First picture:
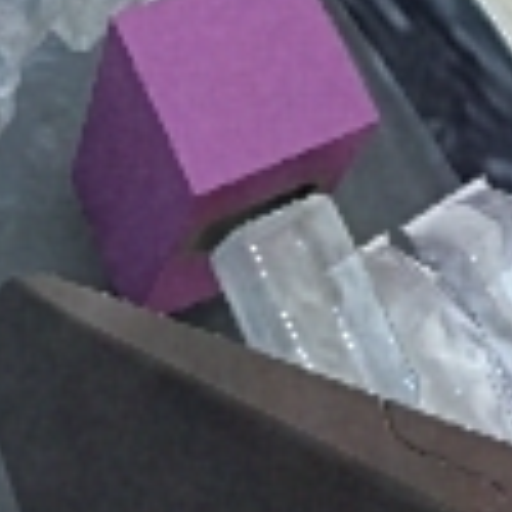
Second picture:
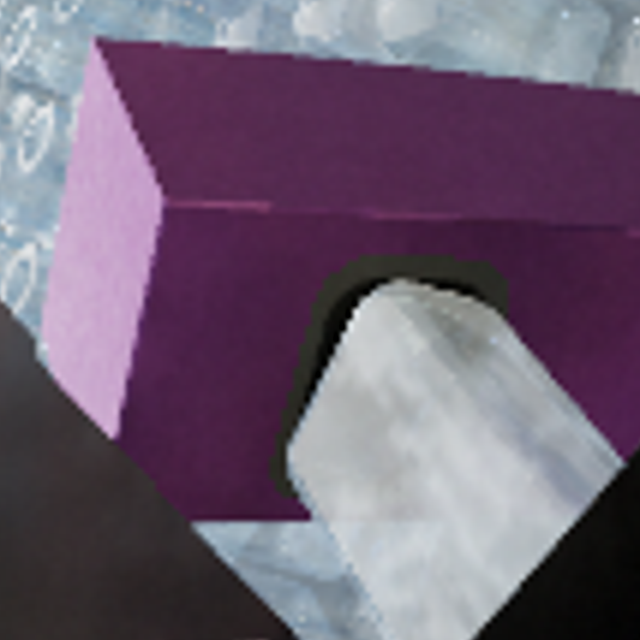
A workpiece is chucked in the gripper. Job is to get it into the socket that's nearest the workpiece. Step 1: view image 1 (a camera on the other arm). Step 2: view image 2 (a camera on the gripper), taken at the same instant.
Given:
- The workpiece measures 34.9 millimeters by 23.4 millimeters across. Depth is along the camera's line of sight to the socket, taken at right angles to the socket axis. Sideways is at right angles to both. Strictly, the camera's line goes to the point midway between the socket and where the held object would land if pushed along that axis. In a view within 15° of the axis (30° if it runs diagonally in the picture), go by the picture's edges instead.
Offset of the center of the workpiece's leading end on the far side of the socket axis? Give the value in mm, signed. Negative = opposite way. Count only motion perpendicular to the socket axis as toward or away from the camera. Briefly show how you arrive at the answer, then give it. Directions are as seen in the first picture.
The first picture: leading end at [267, 223], socket at [254, 218]
The second picture: leading end at [386, 387], socket at [388, 385]
Let g be the gap along the axis, d the offset away from the first picture's camera, and s the offset to the right in the first picture
s ≈ 2.5 mm
In the first picture it looks 2.7 mm out along the axis: 0.97 g + 0.24 d = 2.7
In the second picture it looks -0.4 mm across the axis (right is positive): 0.95 d + 0.3 s = -0.4
Solving: g = 3.1 mm, d = -1.2 mm
Final answer: -1.2
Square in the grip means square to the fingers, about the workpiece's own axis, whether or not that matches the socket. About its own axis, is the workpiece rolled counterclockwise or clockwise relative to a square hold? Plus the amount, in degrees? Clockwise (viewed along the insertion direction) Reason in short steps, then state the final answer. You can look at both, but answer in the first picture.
Across its leading end, its midline runs from [218, 244] to [314, 203]
Square in the fingers, that would run from [225, 237] to [306, 209]
So it's rolled about 14° counterclockwise
Final answer: 14° counterclockwise
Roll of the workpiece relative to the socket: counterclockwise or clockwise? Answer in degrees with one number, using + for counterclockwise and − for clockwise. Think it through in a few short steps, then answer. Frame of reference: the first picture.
Across its leading end, its midline runs from [218, 244] to [314, 203]
Matched to the socket, that would run from [213, 249] to [318, 197]
So it's rolled about 13° clockwise
Final answer: -13
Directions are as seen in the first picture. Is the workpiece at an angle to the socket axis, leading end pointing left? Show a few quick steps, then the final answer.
Leading end at [267, 223]
30 mm back along its center line: [316, 326]
If it were straight, that would be at [311, 328]
The difference has a component of 5.3 px right
At about 3.8 px/mm, that's 5.3 / 3.8 = 1.4 mm
Its rear end leans asin(1.4 / 30) = 3° that way, so its leading end points left
Final answer: Yes
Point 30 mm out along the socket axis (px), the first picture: [298, 322]
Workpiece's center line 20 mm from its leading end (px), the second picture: [443, 468]
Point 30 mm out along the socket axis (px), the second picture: [464, 519]
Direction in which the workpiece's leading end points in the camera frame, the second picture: [-0.36, -0.55, 0.75]
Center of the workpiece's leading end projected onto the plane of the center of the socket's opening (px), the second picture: [379, 374]
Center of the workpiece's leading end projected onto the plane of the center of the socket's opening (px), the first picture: [262, 213]
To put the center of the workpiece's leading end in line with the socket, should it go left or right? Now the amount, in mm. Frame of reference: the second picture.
0.4 mm right
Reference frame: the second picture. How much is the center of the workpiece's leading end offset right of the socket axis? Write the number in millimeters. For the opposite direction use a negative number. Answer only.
-0.4
